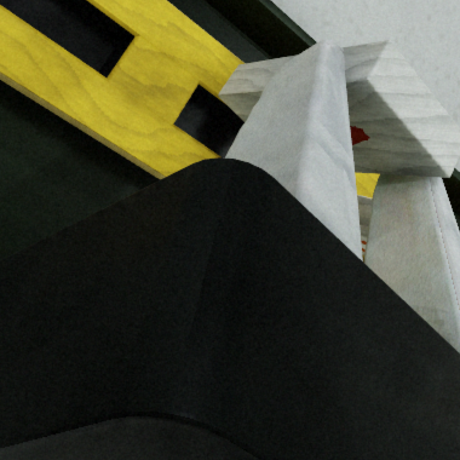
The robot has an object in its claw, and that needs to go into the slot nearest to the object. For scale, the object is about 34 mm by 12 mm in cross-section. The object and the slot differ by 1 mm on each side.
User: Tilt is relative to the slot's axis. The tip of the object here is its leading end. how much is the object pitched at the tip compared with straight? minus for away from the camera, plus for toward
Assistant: +4°
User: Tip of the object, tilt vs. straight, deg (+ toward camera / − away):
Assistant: 4°
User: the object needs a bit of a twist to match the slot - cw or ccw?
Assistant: ccw
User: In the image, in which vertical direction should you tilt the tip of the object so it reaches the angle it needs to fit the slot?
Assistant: Up
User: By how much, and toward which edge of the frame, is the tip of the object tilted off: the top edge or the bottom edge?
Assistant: 6° toward the bottom edge
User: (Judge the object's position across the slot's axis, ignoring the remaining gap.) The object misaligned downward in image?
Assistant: No
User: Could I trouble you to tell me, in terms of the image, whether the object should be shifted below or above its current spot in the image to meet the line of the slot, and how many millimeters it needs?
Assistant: Below, 6.7 mm
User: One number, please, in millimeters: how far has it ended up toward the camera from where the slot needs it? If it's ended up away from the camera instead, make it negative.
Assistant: -4.6 mm
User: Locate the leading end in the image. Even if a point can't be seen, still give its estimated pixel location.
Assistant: (266, 118)
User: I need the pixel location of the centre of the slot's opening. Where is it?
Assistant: (233, 136)
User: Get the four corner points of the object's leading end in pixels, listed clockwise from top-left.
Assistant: (238, 62), (311, 138), (292, 170), (215, 95)
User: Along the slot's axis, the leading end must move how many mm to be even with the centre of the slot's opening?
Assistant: 9.0 mm
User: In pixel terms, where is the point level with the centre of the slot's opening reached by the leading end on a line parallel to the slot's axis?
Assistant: (250, 116)
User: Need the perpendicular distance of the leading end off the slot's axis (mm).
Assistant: 8.1 mm
